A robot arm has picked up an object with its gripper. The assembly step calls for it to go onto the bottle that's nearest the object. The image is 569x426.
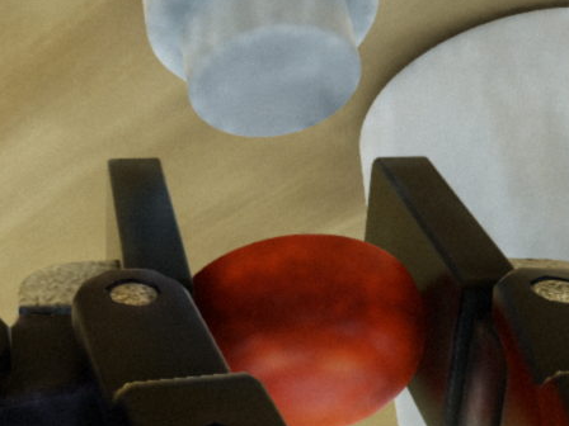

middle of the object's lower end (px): (292, 313)
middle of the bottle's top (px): (274, 87)
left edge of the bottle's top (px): (188, 103)
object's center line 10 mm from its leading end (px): (305, 381)
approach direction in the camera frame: [-0.03, -0.81, 0.59]
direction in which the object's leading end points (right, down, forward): [-0.01, -0.71, 0.71]
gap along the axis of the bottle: 27 mm
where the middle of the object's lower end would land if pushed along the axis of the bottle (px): (260, 135)
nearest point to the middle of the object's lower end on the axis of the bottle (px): (309, 269)
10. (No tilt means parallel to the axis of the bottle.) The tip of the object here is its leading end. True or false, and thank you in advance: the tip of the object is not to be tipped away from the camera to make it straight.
True
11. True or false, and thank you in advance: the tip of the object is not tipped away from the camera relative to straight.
False
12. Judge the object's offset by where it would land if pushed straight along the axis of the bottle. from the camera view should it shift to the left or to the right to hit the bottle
to the right
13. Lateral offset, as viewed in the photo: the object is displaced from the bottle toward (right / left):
Left
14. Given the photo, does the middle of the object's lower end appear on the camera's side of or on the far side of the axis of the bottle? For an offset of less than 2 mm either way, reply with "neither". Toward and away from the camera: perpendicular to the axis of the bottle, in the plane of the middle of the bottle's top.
far side
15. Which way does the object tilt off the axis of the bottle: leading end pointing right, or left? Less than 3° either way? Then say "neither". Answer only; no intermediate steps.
neither
